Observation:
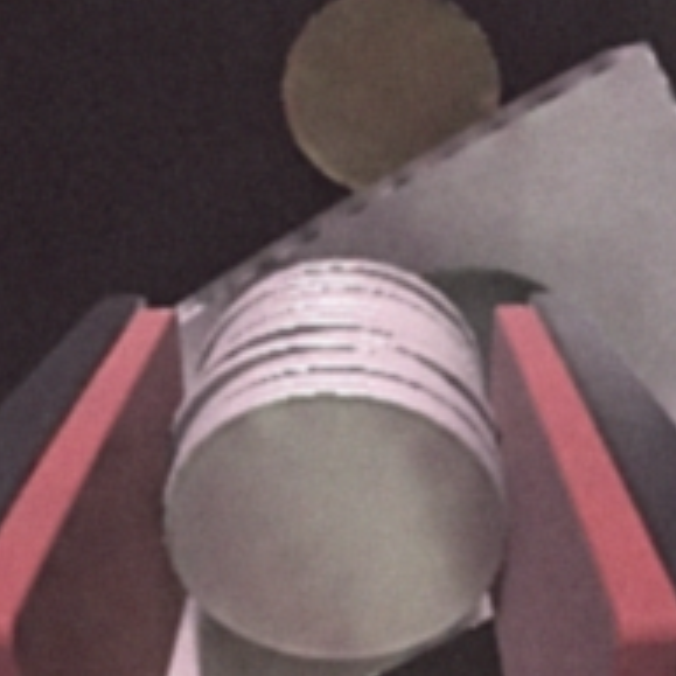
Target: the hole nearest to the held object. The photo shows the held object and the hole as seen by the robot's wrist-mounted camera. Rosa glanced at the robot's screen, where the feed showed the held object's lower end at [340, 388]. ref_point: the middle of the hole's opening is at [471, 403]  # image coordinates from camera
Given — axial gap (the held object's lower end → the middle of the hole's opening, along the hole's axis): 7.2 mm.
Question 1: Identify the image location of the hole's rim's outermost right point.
[608, 382]
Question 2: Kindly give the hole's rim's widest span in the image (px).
279
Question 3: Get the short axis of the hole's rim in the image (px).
259
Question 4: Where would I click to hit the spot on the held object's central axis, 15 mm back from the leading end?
[334, 487]
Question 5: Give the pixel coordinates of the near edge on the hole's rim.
[451, 265]
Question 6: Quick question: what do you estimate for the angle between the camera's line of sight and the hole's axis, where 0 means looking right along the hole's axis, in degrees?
19
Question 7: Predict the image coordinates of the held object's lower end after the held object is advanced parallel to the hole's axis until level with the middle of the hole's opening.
[341, 366]
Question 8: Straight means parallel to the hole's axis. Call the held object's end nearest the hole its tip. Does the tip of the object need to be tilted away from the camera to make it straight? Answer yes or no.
yes
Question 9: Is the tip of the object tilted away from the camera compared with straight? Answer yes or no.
no
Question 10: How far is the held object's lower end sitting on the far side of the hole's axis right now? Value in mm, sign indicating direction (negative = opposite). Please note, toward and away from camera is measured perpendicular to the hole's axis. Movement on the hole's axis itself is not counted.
-5.9
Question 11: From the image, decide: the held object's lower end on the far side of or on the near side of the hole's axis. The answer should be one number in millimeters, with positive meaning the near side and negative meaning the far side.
5.9
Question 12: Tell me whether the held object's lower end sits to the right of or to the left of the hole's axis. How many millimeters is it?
11.9 mm left
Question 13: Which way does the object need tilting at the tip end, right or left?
Left
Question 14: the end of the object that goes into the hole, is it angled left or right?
right
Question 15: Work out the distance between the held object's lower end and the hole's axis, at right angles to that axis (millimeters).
13.3
